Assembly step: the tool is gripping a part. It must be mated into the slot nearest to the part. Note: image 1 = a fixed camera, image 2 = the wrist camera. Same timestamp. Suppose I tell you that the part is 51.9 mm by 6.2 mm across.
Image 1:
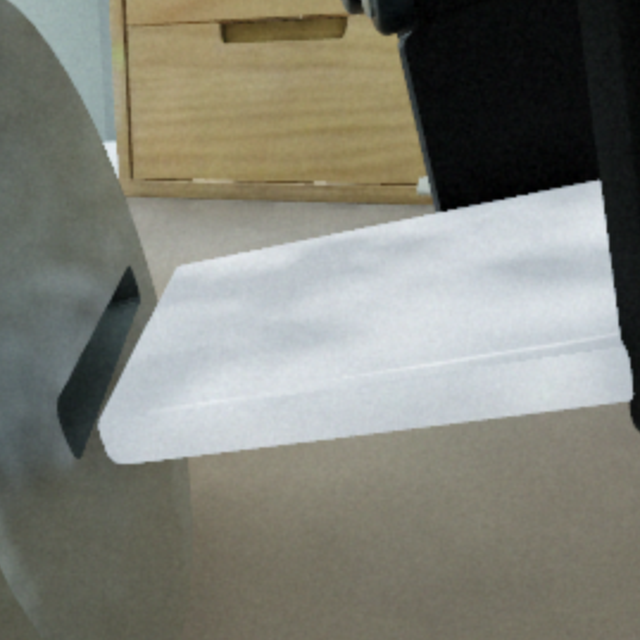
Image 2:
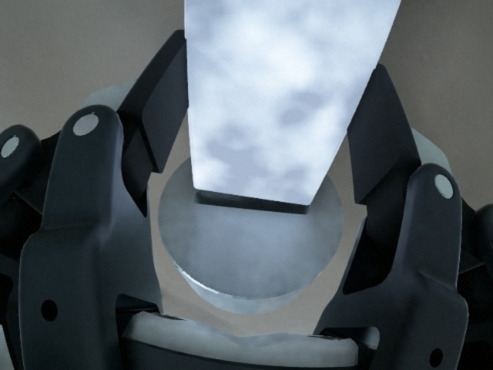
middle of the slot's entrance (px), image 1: (111, 335)
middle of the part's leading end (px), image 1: (148, 340)
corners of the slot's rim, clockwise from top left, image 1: (130, 262), (141, 298), (77, 467), (53, 407)
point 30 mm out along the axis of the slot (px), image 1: (333, 282)
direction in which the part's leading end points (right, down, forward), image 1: [-0.96, 0.16, 0.23]
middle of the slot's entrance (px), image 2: (251, 203)
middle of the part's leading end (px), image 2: (252, 193)
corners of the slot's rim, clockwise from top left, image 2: (196, 190), (309, 202), (309, 215), (192, 203)
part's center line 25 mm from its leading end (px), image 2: (261, 153)
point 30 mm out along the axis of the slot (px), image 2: (254, 157)
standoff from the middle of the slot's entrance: 4.8 mm
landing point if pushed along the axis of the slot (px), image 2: (252, 199)
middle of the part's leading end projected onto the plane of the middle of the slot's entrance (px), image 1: (115, 348)
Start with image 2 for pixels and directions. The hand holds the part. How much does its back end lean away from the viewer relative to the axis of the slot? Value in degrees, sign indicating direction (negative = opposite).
1
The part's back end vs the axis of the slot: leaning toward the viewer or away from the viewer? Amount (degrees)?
1° away
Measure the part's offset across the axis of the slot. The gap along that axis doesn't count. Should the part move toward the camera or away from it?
toward
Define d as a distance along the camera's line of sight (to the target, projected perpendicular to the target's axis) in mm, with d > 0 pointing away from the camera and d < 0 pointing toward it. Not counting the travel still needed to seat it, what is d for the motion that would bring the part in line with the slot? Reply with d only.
-1.9
